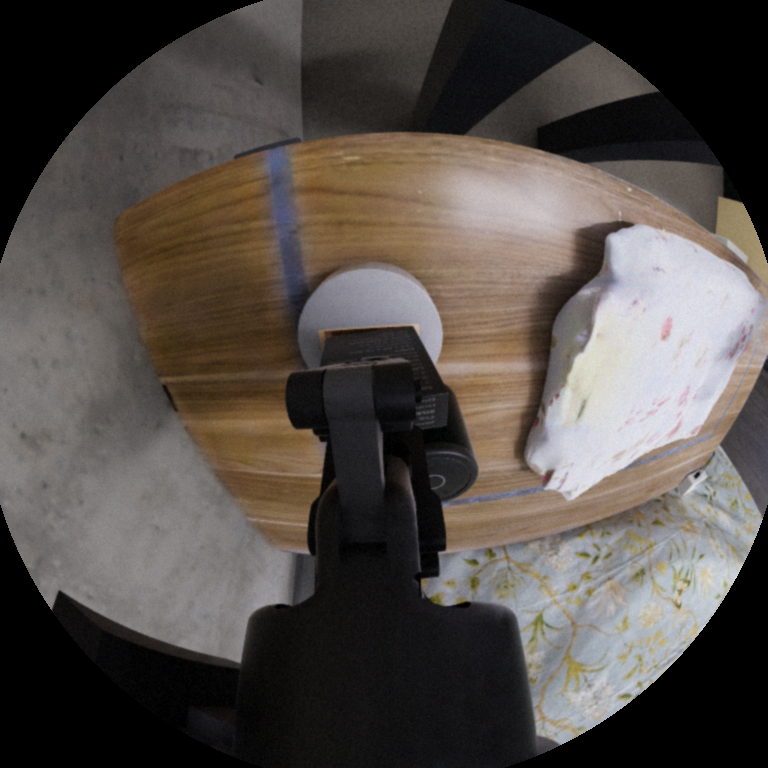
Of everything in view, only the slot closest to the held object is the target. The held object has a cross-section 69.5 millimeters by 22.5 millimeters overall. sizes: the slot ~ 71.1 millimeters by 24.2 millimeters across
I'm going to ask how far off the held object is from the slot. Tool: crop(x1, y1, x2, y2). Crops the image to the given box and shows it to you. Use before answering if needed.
crop(290, 240, 470, 420)
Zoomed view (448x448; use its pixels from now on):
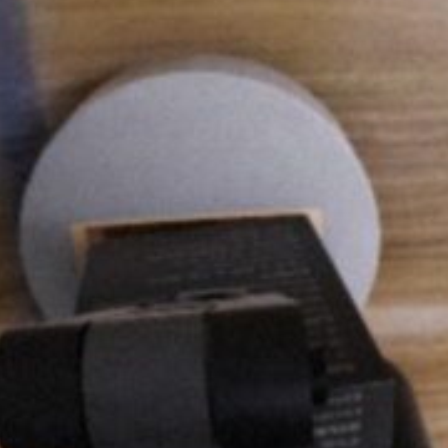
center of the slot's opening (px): (197, 253)
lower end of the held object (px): (202, 260)
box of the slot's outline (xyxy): [84, 213, 307, 292]
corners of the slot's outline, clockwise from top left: (84, 227), (306, 213), (307, 280), (96, 292)
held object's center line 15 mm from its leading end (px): (205, 281)
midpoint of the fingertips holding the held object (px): (223, 380)
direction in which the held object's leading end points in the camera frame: [-0.10, -0.54, 0.84]
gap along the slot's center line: 5.2 mm
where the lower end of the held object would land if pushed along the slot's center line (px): (202, 253)
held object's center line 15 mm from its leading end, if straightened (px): (200, 282)

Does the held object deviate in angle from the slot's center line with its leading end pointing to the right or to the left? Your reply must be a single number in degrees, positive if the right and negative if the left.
-5

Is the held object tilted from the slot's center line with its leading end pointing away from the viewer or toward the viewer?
away

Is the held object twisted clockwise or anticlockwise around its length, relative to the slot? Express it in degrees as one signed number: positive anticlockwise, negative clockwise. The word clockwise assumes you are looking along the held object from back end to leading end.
2

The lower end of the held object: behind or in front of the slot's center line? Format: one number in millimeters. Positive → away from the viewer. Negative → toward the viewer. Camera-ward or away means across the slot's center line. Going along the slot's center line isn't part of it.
-0.3

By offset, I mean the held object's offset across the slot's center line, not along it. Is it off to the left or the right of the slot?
right
